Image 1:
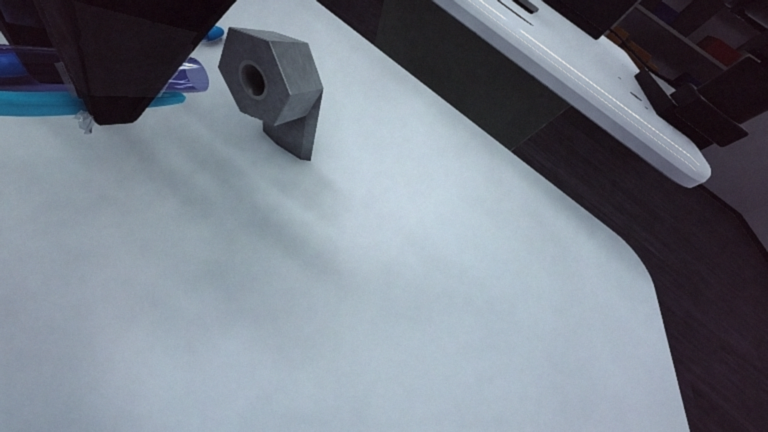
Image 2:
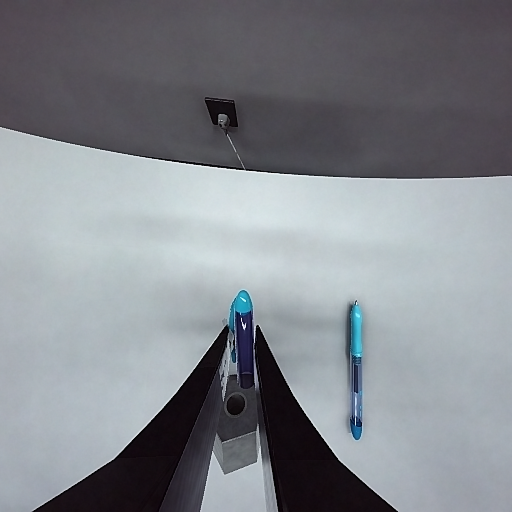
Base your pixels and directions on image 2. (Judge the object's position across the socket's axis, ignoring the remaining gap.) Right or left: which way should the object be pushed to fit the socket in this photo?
It should be pushed to the left.
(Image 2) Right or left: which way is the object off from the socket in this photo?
It's off to the right.
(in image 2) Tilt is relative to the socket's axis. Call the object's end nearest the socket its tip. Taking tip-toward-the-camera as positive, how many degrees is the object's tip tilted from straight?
-4 degrees
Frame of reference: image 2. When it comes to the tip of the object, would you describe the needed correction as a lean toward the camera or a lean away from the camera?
Toward
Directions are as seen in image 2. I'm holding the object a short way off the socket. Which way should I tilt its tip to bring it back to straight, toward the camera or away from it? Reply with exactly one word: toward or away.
toward
